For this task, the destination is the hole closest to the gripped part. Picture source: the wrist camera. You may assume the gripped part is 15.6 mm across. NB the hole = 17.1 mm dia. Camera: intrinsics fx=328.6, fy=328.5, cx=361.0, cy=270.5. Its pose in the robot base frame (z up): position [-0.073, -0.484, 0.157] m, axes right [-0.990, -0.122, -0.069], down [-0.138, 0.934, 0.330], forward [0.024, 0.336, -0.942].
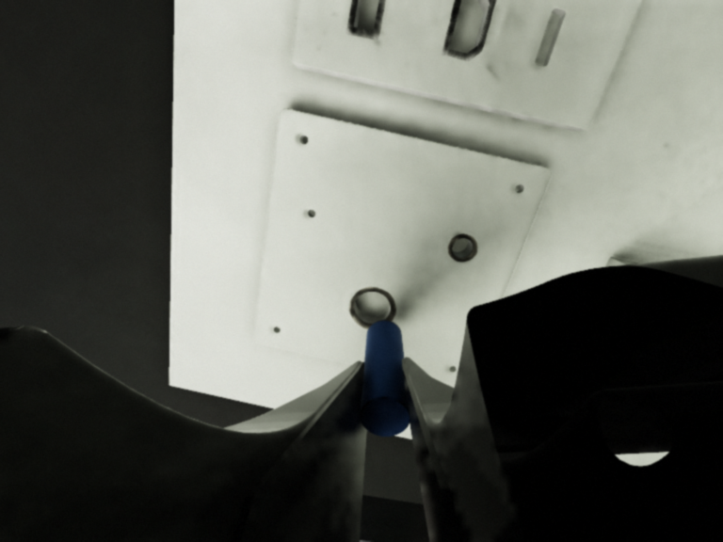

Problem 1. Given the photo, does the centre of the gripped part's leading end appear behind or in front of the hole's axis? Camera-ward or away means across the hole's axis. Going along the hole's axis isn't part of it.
behind

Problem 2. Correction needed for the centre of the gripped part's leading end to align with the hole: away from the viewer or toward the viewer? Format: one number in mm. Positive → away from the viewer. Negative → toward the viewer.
-7

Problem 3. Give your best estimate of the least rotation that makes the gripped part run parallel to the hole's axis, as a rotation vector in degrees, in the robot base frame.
[0, 1, 0]

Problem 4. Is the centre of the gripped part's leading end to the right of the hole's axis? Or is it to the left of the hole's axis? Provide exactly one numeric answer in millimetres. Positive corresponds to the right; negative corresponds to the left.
6

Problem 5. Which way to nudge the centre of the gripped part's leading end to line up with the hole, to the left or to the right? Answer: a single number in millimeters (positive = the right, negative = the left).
-6

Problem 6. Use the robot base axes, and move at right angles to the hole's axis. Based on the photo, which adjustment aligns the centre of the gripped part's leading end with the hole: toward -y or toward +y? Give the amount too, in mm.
7 mm -y

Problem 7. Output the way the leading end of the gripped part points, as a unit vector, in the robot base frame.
[0.01, -0.01, -1.00]

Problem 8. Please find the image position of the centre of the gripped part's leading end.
(384, 335)

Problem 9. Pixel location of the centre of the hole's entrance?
(372, 308)

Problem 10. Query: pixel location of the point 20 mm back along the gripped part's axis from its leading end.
(384, 361)

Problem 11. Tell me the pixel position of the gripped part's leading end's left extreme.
(366, 334)

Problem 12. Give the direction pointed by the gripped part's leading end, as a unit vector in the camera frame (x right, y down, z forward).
[0.06, -0.34, 0.94]

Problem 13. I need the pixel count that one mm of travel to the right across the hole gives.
2.1

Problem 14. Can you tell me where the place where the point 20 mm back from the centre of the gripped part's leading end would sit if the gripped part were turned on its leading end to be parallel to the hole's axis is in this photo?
(383, 361)

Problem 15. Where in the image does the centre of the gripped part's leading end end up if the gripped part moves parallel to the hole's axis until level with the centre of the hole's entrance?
(384, 322)
